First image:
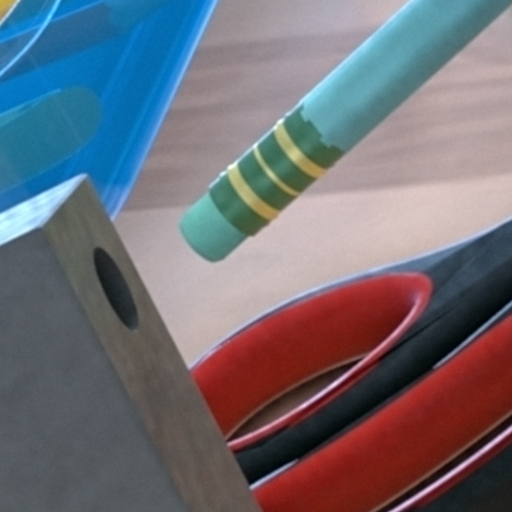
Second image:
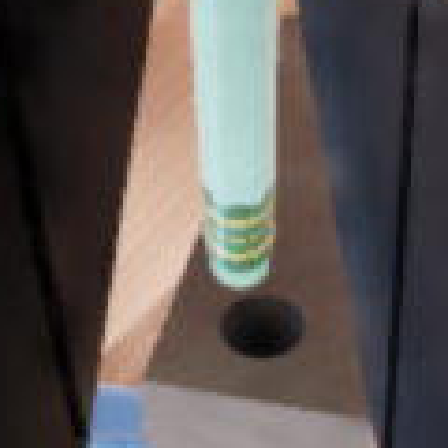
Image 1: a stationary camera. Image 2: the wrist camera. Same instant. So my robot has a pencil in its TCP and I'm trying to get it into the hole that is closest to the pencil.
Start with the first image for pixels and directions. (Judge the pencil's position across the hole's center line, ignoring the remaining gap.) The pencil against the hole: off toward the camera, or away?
away
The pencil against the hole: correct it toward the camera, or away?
toward the camera
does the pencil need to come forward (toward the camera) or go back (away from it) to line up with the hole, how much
forward, 2 mm
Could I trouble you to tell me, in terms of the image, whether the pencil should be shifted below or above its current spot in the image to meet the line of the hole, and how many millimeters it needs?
Below, 1 mm
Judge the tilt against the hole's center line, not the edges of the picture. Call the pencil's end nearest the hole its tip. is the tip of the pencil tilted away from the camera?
yes
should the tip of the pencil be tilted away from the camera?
no
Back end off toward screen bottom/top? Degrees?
Toward screen top, 16°
